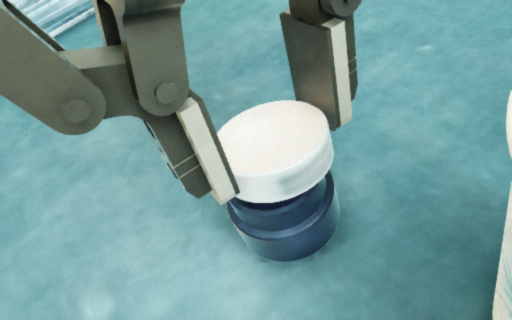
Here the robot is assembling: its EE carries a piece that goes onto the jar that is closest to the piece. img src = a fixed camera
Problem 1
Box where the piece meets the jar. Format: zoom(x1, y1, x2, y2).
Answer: zoom(200, 70, 400, 270)
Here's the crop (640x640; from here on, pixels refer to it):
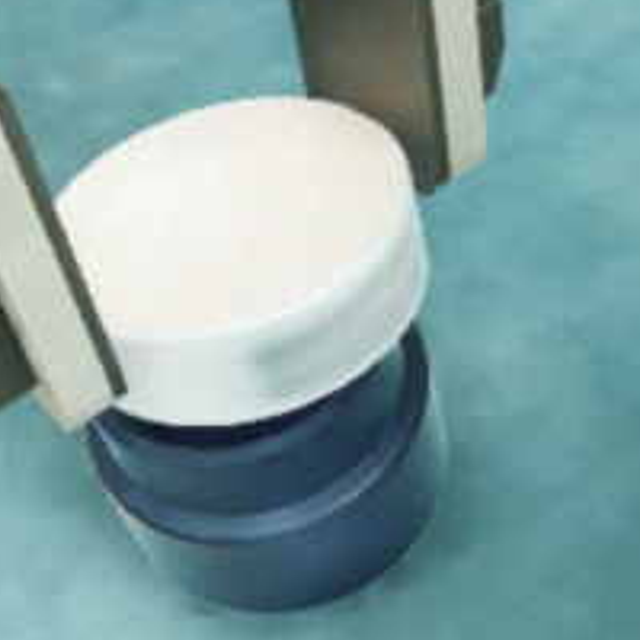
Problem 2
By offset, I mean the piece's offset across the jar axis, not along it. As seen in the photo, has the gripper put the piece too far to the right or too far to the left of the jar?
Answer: It has put it too far to the right.
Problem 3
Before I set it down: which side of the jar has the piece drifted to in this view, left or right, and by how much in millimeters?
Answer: Right, 3 millimeters
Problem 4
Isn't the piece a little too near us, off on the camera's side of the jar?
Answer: No
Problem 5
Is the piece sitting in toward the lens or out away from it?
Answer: out
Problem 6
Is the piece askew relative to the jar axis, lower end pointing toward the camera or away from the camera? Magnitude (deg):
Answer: Toward, 9°
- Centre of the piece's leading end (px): (243, 290)
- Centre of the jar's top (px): (226, 326)
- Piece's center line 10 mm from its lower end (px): (220, 219)
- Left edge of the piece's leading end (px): (71, 352)
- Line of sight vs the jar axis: 41°
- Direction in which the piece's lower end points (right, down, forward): [0.27, 0.74, 0.61]
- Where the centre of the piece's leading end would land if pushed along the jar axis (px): (251, 310)
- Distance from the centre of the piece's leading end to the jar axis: 3 mm
